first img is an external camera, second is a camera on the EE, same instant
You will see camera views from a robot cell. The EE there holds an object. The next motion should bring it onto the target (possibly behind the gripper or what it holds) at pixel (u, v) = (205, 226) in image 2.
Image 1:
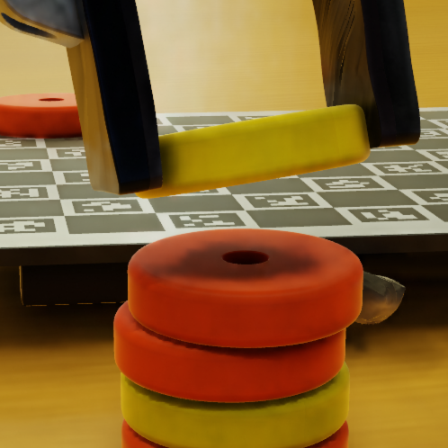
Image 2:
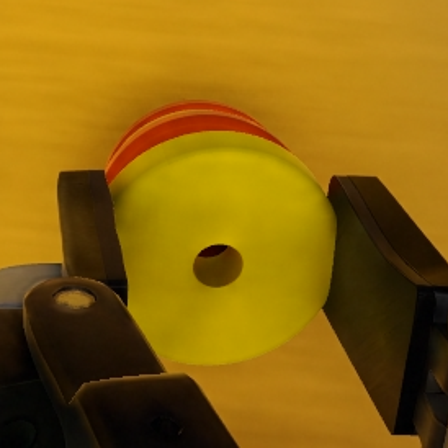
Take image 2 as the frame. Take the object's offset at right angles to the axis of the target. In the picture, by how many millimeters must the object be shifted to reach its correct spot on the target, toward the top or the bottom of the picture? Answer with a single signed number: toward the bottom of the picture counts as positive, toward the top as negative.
+1.4 mm
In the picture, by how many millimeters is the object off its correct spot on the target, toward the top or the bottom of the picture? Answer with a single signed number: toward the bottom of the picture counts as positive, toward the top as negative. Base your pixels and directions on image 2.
-1.4 mm
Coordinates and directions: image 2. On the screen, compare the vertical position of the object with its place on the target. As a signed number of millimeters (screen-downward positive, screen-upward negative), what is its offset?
-1.4 mm
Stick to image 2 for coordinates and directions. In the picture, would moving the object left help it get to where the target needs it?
No
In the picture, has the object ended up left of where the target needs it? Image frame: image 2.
Yes
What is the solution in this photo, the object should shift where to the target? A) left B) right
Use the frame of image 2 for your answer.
B
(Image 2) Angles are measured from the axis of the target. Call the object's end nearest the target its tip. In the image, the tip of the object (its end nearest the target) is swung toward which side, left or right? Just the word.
left
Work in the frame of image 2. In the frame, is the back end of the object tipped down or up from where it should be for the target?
down
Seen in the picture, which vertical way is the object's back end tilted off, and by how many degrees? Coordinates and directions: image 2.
Down, 15.4°
